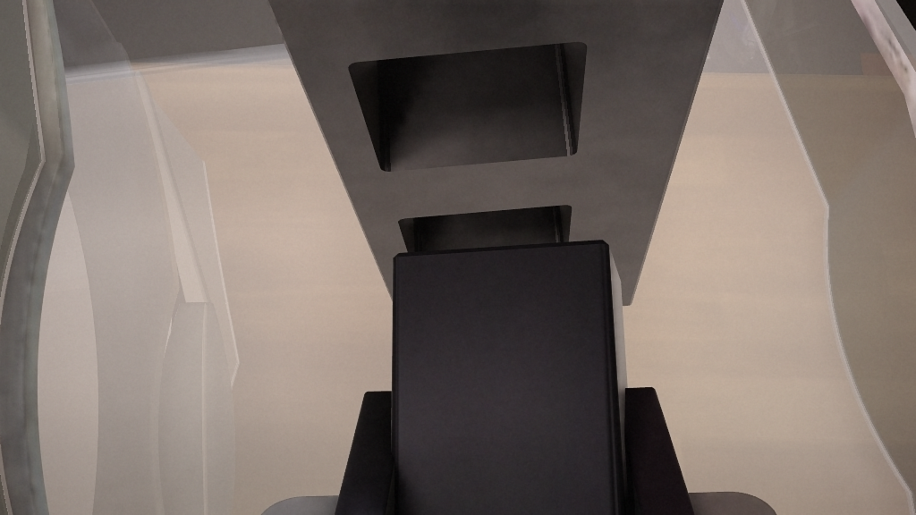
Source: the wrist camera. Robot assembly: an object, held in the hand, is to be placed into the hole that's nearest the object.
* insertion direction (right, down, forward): [-0.06, -0.93, 0.37]
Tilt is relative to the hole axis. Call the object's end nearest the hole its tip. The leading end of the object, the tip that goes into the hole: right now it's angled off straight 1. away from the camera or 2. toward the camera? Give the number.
2
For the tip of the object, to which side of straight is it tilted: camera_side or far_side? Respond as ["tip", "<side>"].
["tip", "camera_side"]
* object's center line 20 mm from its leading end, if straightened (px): (525, 381)
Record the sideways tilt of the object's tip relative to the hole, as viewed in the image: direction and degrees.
Right, 3°
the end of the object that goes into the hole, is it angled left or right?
right
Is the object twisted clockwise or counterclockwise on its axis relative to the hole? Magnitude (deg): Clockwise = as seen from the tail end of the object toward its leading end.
9° counterclockwise
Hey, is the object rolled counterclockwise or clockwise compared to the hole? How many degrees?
9° counterclockwise
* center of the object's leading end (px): (514, 266)
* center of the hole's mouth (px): (473, 113)
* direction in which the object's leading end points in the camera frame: [-0.02, -0.98, 0.21]
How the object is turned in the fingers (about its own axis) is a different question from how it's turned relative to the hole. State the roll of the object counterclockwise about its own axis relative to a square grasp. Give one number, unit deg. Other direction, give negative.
10
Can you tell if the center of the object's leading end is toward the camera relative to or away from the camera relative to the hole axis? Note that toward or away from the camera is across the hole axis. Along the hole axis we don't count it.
away
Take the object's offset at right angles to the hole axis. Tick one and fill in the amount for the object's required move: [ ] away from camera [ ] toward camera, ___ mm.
Toward camera, 7.8 mm
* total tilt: 10°
